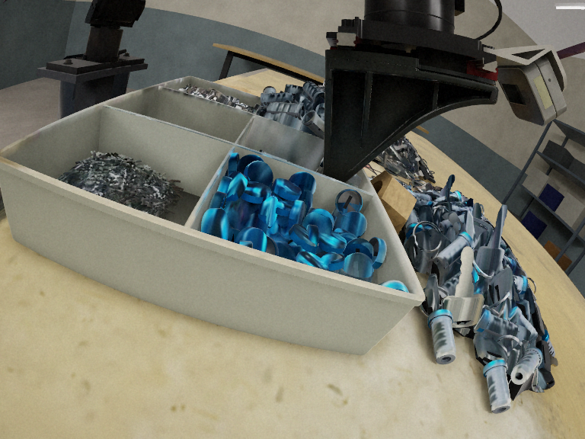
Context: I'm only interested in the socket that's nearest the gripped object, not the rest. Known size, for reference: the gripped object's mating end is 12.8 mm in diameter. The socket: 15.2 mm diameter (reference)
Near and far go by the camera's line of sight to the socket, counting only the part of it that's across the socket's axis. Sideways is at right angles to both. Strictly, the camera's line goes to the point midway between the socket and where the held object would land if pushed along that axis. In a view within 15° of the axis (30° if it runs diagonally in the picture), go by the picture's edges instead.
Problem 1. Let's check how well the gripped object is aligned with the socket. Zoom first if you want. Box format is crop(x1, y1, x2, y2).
crop(290, 130, 390, 230)
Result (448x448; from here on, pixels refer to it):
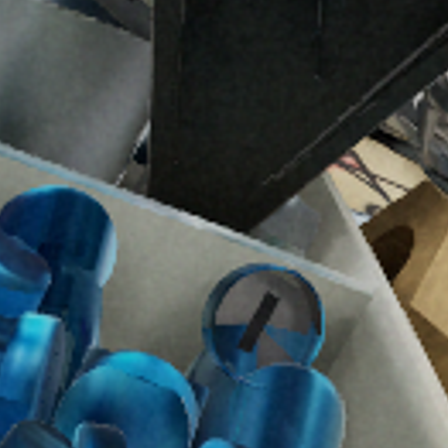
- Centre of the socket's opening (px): (380, 263)
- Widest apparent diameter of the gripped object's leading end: 74 px
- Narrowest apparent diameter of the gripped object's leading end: 14 px
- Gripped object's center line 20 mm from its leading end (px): (190, 183)
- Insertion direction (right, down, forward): [0.80, 0.54, 0.27]
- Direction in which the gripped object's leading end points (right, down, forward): [0.89, 0.46, 0.05]
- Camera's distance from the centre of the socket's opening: 20.3 cm

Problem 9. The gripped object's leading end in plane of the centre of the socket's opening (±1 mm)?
No
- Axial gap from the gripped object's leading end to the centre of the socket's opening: 11 mm
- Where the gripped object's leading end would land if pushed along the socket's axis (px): (354, 287)
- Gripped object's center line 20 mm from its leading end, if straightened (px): (205, 168)

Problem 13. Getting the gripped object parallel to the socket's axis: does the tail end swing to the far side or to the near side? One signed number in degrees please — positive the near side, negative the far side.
10.3

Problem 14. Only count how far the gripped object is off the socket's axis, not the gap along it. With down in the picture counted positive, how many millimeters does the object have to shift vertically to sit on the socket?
-6 mm

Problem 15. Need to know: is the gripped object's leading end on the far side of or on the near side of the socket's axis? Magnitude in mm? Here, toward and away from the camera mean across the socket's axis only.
2 mm to the far side

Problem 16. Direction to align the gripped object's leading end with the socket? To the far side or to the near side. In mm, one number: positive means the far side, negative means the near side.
-2

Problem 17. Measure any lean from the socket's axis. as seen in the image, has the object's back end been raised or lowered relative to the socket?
it's been lowered.

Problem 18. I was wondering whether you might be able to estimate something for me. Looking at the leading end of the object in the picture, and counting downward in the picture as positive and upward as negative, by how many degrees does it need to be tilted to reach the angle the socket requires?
+9.9°
